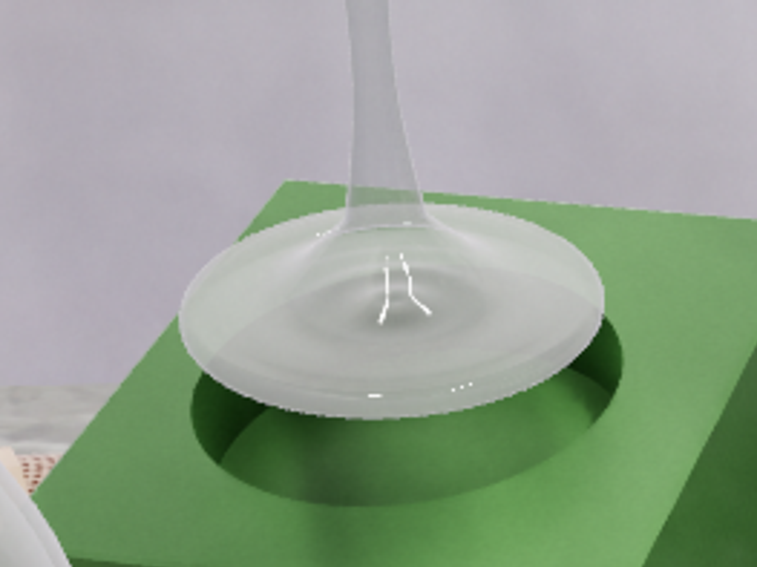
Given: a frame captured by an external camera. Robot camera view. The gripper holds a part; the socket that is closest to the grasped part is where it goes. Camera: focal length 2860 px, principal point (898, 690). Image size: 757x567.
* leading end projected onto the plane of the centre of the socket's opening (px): (406, 377)
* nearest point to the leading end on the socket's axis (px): (396, 320)
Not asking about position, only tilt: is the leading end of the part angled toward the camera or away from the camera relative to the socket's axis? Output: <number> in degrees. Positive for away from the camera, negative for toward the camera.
-3
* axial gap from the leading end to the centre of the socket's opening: 11.7 mm
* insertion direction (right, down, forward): [0.05, 0.77, 0.64]
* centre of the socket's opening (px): (408, 379)
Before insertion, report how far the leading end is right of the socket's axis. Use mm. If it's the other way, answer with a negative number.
-0.2
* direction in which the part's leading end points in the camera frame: [-0.02, 0.81, 0.58]
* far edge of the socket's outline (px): (387, 271)
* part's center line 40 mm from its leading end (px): (374, 93)
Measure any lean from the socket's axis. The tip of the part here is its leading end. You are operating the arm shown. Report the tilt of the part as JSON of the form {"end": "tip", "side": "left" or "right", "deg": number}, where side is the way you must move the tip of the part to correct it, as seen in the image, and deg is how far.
{"end": "tip", "side": "right", "deg": 5}
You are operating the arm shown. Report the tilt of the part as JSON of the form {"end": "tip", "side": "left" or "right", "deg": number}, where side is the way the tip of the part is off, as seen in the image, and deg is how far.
{"end": "tip", "side": "left", "deg": 5}
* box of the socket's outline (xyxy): [192, 266, 623, 506]
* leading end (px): (395, 318)
